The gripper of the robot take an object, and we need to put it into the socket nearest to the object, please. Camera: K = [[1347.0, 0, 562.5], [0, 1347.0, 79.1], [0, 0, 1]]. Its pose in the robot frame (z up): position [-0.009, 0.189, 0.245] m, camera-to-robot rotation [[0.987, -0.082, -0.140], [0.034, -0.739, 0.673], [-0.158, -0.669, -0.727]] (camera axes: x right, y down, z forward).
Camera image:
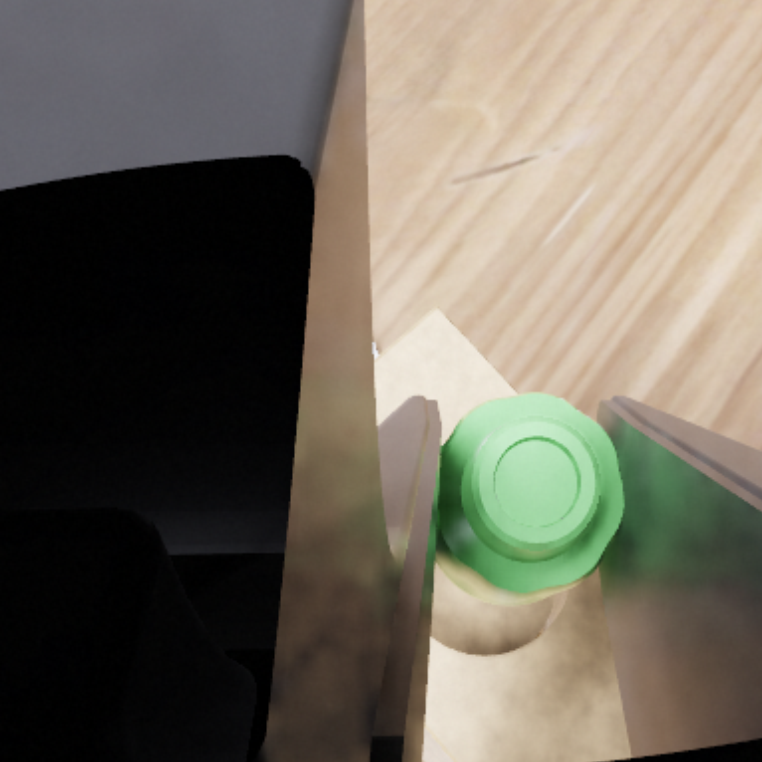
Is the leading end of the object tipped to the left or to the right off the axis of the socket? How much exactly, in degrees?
1° right
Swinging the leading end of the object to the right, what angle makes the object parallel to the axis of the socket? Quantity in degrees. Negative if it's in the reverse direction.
-1
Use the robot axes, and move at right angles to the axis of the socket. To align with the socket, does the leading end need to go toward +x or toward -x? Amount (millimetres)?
0.2 mm +x
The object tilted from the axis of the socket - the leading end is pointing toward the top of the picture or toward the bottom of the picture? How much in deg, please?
5° up
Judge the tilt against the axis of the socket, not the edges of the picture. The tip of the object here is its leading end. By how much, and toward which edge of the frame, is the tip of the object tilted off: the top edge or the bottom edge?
5° toward the top edge
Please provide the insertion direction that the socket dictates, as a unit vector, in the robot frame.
[-0.30, 0.24, -0.92]
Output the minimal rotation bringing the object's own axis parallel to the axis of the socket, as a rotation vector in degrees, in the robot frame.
[-5, 1, 2]
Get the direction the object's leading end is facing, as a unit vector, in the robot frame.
[-0.27, 0.33, -0.90]
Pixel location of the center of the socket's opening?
(486, 560)
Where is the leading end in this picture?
(510, 512)
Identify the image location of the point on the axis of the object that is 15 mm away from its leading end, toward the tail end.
(524, 496)
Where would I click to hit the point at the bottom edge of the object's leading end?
(508, 606)
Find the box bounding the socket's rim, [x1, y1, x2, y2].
[396, 469, 573, 655]
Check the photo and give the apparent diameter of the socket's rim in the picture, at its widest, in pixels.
186
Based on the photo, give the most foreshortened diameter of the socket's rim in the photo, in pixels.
176
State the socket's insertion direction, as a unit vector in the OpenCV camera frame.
[-0.14, 0.46, 0.87]
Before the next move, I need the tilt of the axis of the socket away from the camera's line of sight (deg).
10
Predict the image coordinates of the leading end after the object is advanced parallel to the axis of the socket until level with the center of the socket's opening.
(483, 559)
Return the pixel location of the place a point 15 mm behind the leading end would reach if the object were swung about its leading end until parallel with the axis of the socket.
(528, 481)
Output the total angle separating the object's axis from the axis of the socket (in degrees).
5
